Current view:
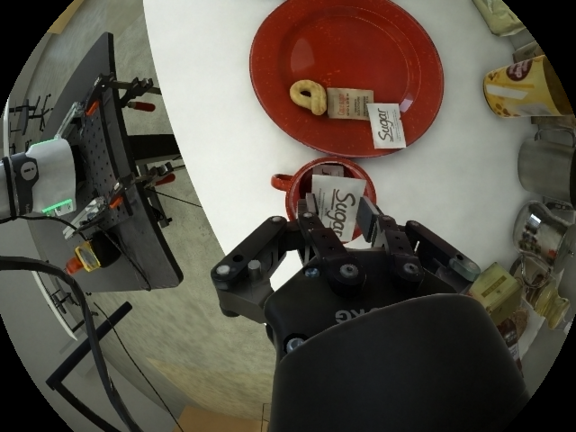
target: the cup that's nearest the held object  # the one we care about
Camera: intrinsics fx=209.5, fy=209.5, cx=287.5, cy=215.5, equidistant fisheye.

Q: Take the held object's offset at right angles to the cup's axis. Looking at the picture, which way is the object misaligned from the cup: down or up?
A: Up

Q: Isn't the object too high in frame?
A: Yes

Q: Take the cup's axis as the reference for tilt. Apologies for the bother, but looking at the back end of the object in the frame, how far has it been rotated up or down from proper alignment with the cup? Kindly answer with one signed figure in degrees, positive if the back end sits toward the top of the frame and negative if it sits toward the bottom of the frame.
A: -15°

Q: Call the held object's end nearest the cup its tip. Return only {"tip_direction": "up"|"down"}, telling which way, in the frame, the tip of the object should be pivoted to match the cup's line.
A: {"tip_direction": "down"}
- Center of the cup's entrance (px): (331, 204)
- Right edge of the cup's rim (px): (373, 206)
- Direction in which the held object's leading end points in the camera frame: [0.12, -0.55, 0.83]
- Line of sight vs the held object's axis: 33°
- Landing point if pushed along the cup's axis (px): (331, 202)
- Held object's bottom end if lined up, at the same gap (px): (333, 214)
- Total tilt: 15°
